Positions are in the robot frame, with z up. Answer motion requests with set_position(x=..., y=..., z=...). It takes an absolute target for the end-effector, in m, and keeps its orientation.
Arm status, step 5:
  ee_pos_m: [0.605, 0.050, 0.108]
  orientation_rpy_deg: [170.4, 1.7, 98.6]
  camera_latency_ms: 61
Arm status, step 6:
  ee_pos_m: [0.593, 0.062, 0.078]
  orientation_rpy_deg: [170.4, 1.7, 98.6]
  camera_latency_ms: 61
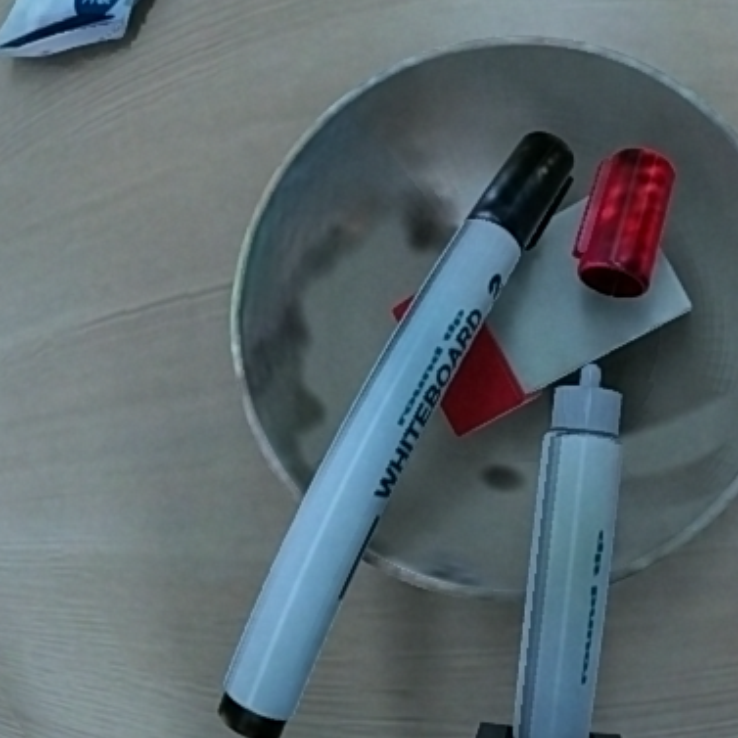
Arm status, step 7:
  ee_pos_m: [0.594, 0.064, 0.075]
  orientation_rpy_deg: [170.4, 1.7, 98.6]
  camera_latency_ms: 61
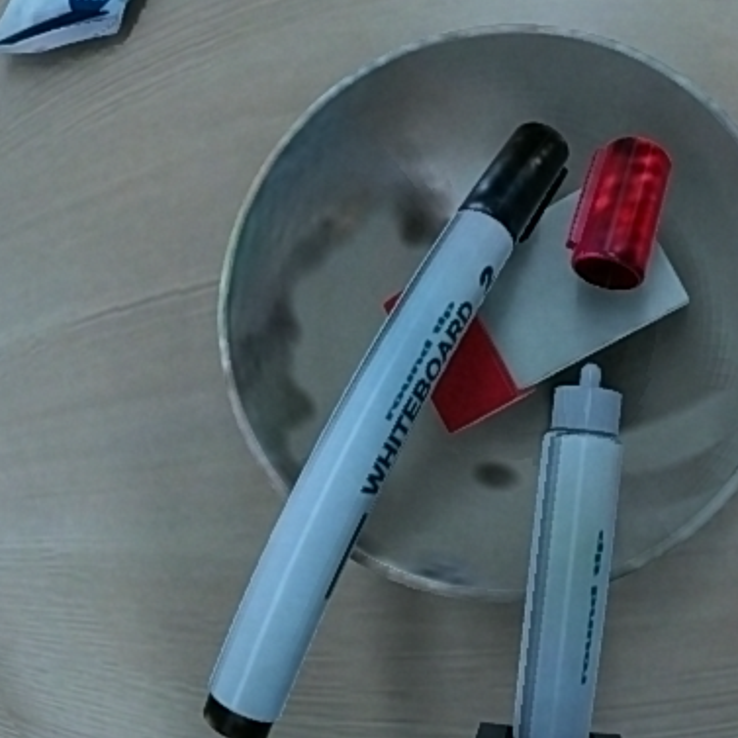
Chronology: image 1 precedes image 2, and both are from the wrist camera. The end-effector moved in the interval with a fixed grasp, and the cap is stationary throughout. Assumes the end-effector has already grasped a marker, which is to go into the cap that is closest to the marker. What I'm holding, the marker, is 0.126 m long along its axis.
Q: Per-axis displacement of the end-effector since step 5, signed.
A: [-0.011, 0.014, -0.033]
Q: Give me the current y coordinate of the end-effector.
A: 0.064
